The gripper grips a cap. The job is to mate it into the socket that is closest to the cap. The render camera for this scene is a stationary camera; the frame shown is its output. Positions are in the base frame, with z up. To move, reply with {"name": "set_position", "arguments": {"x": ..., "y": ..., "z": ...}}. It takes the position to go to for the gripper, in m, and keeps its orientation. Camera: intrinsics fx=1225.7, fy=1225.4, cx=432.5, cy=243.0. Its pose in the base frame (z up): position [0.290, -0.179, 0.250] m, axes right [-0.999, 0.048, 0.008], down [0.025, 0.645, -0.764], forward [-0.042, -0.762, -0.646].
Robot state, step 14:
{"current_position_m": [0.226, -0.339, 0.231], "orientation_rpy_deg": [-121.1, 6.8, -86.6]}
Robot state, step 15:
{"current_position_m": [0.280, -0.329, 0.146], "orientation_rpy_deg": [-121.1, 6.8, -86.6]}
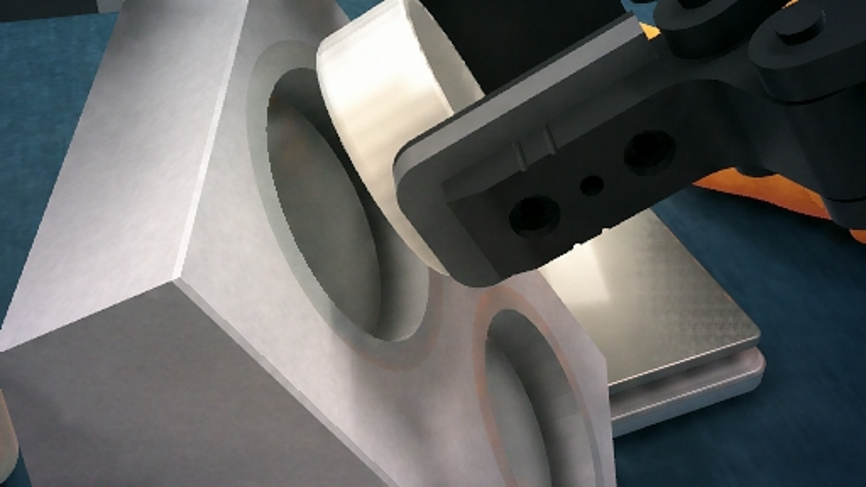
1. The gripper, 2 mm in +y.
{"name": "set_position", "arguments": {"x": 0.280, "y": -0.327, "z": 0.146}}

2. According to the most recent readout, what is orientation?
[-121.1, 6.8, -86.6]

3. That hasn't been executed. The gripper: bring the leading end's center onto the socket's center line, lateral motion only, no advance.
{"name": "set_position", "arguments": {"x": 0.279, "y": -0.327, "z": 0.143}}
